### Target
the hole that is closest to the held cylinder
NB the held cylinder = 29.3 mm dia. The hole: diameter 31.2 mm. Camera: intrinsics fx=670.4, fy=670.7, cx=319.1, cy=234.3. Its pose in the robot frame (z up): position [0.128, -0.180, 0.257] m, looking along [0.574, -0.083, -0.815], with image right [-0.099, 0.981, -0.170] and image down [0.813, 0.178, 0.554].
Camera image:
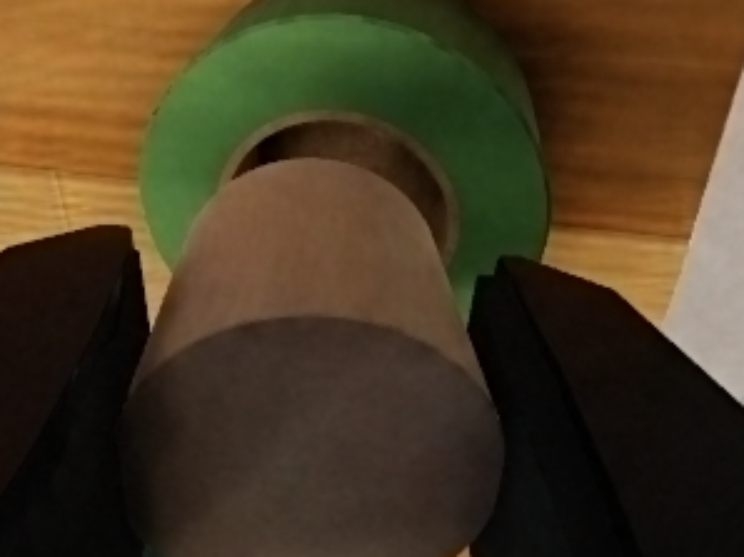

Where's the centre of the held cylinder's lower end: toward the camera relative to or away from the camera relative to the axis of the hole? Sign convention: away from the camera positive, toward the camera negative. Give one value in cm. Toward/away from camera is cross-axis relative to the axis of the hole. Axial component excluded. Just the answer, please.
-0.40

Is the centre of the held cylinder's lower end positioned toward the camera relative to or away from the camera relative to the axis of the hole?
Toward

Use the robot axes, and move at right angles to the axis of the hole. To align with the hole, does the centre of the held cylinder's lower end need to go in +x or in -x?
+x

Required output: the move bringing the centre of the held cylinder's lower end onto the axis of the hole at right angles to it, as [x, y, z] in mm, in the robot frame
[4.1, 0.6, 0.0]

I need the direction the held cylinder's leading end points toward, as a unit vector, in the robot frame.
[0.16, -0.16, -0.97]

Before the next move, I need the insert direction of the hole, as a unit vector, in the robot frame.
[0.00, 0.00, -1.00]

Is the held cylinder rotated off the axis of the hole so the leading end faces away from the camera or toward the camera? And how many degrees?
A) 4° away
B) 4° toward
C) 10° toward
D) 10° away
D

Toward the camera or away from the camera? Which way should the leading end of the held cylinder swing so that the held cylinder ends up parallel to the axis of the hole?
Toward

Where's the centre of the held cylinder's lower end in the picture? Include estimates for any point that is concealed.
[309, 278]

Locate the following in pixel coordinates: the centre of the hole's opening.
[334, 223]

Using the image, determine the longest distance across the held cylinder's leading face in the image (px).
256 px

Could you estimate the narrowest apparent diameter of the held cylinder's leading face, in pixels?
222 px

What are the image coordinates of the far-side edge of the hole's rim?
[311, 304]

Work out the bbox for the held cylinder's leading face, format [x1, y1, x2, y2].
[181, 157, 437, 380]

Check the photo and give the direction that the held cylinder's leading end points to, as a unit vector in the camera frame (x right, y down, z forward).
[-0.01, -0.44, 0.90]

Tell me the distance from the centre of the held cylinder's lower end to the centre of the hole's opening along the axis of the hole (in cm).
1.80 cm

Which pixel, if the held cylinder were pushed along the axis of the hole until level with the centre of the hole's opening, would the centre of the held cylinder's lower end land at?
[333, 198]
